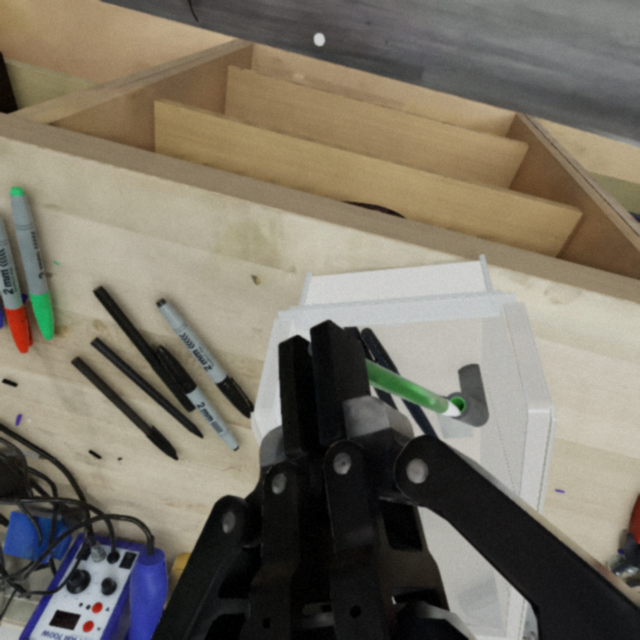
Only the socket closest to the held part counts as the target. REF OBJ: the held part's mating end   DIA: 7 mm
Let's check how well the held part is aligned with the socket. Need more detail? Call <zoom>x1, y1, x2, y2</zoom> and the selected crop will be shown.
<zoom>420, 360, 520, 460</zoom>
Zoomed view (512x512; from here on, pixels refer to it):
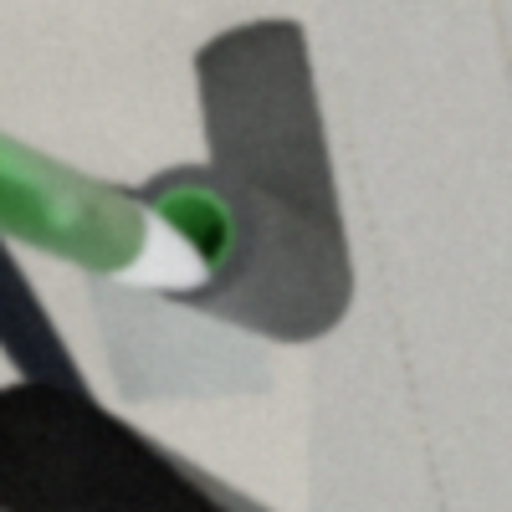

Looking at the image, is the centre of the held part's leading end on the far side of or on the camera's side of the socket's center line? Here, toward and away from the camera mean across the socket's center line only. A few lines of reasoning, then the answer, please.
Leading end at [202, 276], socket at [188, 231]
Gap along the axis ≈ 16.6 mm
Pushed straight in, it lands at [249, 296]
Its miss has a component of 81.3 px towards the camera
Scale that way ≈ 8.46 px/mm
Offset = 81.3 / 8.46 = 9.6 mm
Answer: camera's side

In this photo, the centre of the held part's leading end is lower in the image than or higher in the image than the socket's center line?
lower
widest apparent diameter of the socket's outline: 75 px
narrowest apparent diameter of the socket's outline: 73 px
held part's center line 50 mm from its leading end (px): [40, 202]
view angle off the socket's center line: 20 deg
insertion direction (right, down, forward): [0.57, 0.31, 0.76]
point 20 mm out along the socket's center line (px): [129, 203]
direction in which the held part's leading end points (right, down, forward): [0.55, 0.30, 0.78]
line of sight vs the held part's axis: 18 deg
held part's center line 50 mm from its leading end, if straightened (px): [28, 199]
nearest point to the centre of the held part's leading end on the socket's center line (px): [140, 208]
